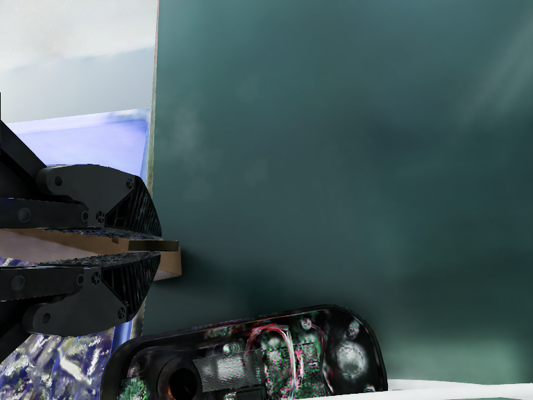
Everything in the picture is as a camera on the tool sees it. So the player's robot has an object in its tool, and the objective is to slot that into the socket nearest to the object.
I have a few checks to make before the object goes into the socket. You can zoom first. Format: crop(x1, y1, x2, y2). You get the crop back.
crop(70, 170, 190, 290)
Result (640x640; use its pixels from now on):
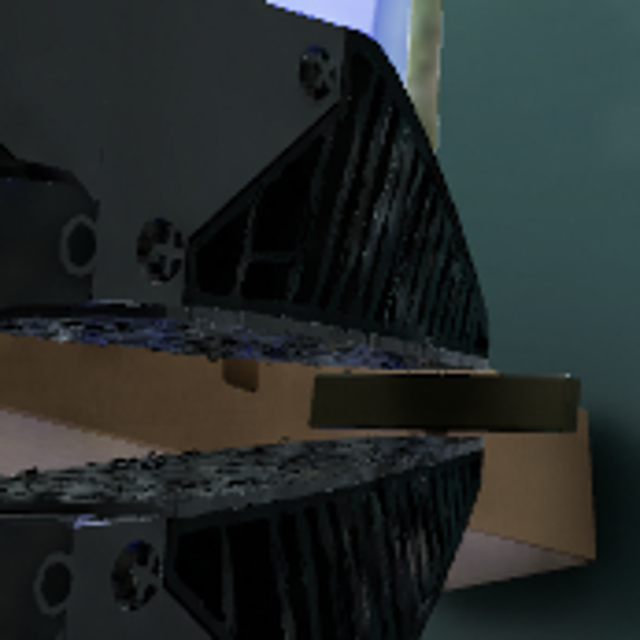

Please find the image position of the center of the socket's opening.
(240, 350)

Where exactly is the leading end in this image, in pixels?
(318, 401)

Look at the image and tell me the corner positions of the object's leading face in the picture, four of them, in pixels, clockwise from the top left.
(312, 372), (330, 375), (324, 429), (305, 427)

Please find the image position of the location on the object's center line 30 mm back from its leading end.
(573, 404)

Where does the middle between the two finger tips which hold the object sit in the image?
(445, 403)

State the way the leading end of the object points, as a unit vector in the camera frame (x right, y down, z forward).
[-0.98, 0.01, 0.19]

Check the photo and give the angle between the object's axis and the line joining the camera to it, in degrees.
57.5 degrees

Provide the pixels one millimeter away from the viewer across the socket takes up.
5.1

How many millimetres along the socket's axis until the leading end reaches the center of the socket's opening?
13.9 mm

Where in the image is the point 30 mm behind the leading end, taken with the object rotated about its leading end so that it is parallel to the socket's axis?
(572, 348)

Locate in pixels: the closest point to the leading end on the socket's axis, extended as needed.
(350, 327)

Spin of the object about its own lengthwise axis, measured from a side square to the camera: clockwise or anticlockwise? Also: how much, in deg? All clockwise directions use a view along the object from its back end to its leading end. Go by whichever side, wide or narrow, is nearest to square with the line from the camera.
Unclear from this view: probably between 12.0 degrees clockwise and 16.0 degrees anticlockwise. I'd look again from closer, or from another side.

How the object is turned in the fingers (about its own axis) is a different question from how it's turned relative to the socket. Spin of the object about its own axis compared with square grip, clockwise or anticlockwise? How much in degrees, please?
Unclear from this view: somewhere between 15.0 degrees clockwise and 13.0 degrees anticlockwise. I'd look again from closer, or from another side.

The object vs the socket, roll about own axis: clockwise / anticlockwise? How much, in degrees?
Can't tell exactly from this view: probably between 1.0 degrees anticlockwise and 29.0 degrees anticlockwise. I'd look again from closer, or from another side.

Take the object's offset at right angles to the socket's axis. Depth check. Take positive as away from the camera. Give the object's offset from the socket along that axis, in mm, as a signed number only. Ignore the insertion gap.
-9.4

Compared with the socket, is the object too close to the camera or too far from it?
Too close

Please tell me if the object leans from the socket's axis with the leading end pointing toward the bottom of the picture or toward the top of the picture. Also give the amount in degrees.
Up, 11.3 degrees
